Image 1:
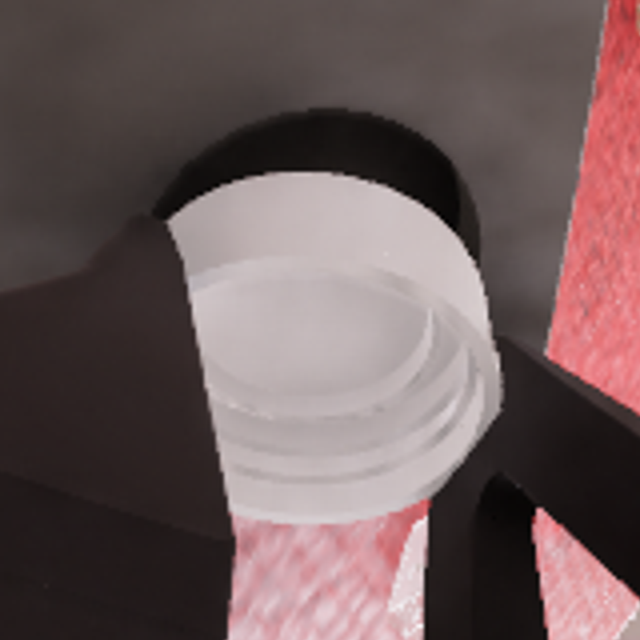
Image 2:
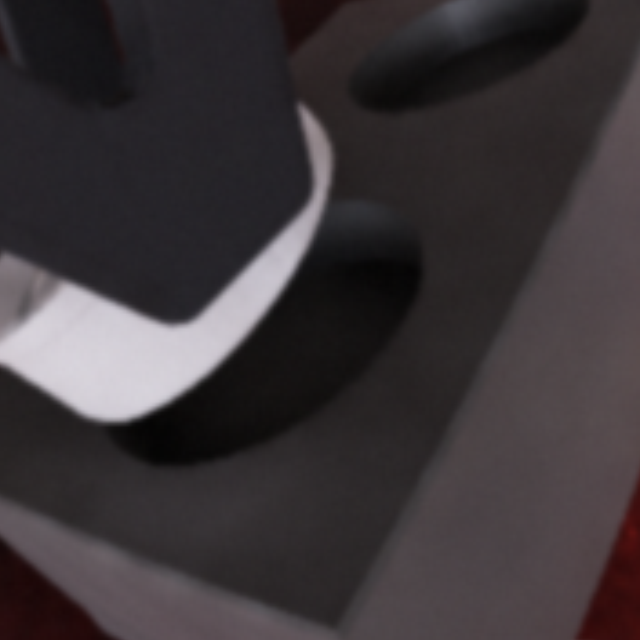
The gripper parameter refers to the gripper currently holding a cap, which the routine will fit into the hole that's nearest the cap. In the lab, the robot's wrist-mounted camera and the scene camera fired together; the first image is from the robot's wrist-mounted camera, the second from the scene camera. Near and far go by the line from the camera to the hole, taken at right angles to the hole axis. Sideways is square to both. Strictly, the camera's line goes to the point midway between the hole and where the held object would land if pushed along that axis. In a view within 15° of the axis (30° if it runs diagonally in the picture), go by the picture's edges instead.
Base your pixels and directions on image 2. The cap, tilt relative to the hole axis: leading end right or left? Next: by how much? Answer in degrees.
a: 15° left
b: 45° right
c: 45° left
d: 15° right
d

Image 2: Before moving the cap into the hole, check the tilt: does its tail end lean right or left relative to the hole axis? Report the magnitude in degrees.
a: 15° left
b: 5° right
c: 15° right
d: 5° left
a
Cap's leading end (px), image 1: (307, 302)
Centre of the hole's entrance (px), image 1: (313, 266)
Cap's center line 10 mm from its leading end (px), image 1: (304, 375)
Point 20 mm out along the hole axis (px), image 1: (352, 381)
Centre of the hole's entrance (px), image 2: (251, 318)
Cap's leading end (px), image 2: (204, 271)
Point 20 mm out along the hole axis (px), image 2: (133, 147)
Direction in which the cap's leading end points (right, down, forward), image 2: [0.66, 0.57, 0.49]
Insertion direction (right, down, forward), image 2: [0.45, 0.72, 0.52]
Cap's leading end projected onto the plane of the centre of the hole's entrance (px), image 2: (238, 319)
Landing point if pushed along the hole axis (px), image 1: (297, 269)

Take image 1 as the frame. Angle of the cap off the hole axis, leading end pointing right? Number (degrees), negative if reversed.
14
